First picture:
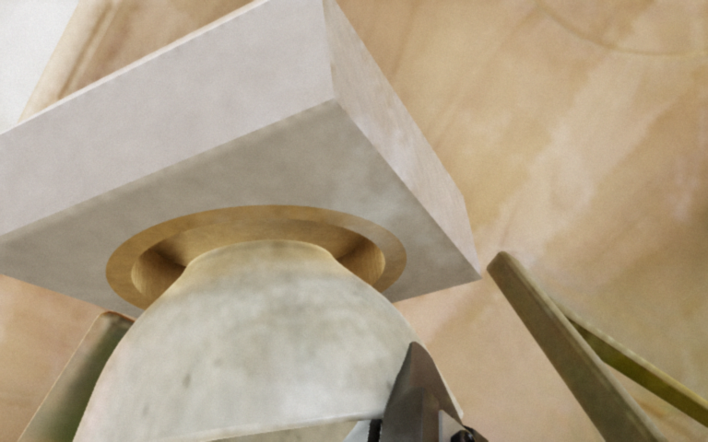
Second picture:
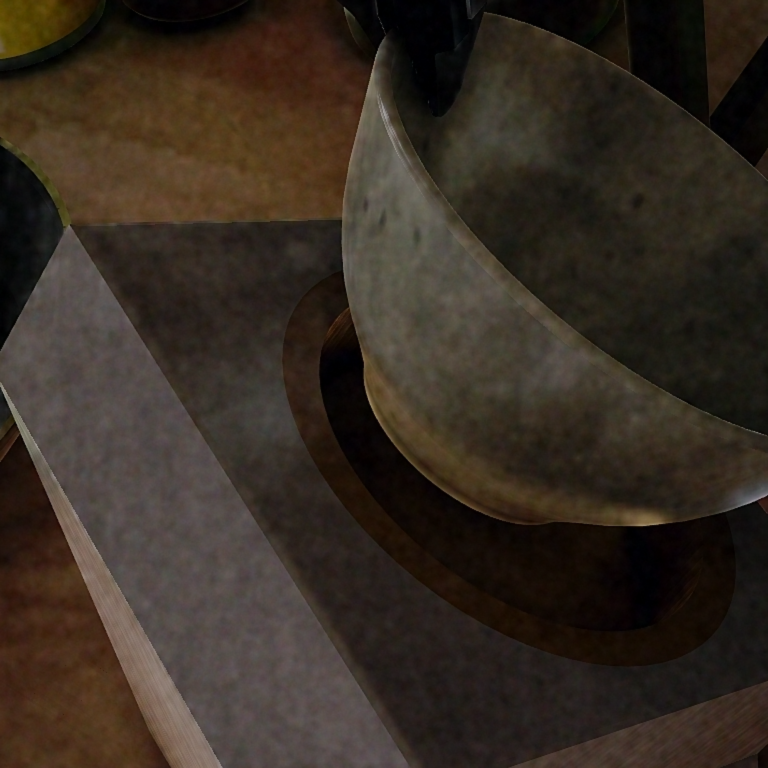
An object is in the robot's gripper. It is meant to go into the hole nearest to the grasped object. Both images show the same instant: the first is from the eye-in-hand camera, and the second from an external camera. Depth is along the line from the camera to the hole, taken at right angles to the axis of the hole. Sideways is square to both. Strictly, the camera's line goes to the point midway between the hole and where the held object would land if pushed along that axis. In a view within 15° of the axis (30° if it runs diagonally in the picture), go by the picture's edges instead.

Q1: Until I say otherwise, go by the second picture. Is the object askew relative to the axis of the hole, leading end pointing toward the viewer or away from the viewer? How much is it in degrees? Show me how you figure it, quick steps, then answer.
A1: If it were straight, the object would be seen about 56° from end-on
It's seen about 59° from end-on
Its tail end leans 59 - 56 = 3° away from the viewer, so its leading end points toward the viewer
Answer: 3° toward

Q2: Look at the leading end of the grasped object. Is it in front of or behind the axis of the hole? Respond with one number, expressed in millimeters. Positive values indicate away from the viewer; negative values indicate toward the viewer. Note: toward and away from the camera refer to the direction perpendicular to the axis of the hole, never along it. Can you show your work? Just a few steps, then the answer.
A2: The second picture: leading end at [471, 426], hole at [517, 449]
The first picture: leading end at [261, 269], hole at [263, 277]
Let g be the gap along the axis, d the offset away from the second picture's camera, and s the offset to the right in the second picture
s ≈ -9.7 mm
In the second picture it looks -2.1 mm out along the axis: 0.83 g + 0.55 d + 0.01 s = -2.1
In the first picture it looks -0.6 mm across the axis (right is positive): 0.87 d - 0.5 s = -0.6
Solving: g = 1.7 mm, d = -6.3 mm
Answer: -6.3

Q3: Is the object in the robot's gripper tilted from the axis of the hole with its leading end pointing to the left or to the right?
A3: Left

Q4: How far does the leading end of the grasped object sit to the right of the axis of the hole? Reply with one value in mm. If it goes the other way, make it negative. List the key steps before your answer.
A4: Leading end at [471, 426], hole at [517, 449]
Gap along the axis ≈ 1.7 mm
Pushed straight in, it lands at [467, 432]
Its miss has a component of 49.9 px to the left
Scale that way ≈ 5.14 px/mm
Offset = 49.9 / 5.14 = 9.7 mm
Answer: -9.7

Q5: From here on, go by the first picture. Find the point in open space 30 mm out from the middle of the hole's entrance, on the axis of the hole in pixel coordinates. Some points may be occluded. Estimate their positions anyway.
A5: [266, 361]

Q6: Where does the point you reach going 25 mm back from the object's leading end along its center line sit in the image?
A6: [266, 342]

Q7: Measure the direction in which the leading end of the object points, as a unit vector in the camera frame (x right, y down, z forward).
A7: [-0.14, -0.90, 0.41]

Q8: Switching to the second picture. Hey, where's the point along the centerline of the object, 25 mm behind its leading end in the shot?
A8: [545, 337]

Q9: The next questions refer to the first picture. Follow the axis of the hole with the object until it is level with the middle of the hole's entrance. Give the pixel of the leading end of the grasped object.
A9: [260, 264]

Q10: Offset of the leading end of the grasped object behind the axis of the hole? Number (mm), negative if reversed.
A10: -11.5
